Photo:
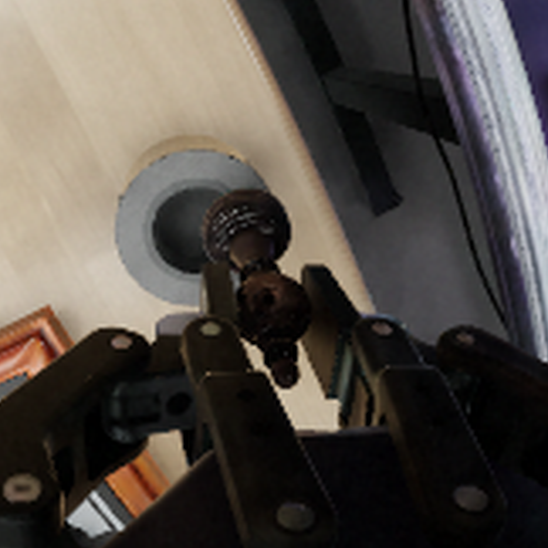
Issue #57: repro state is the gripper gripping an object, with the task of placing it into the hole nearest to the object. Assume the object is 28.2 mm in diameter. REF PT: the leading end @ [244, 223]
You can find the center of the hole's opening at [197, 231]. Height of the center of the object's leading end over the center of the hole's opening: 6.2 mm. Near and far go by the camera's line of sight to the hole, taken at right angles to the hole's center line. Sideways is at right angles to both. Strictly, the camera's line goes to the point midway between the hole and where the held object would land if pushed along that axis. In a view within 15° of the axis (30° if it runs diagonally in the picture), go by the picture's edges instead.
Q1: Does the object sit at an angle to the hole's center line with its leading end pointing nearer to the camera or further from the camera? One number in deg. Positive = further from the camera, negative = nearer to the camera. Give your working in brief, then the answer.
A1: Leading end at [244, 223]
50 mm back along its center line: [274, 329]
If it were straight, that would be at [274, 281]
The difference has a component of 48.0 px further from the camera
At about 3.53 px/mm, that's 48.0 / 3.53 = 13.6 mm
Its back end leans asin(13.6 / 50) = 16° that way, so its leading end points nearer to the camera
Answer: -16
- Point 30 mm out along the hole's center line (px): [205, 262]
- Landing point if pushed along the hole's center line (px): [241, 218]
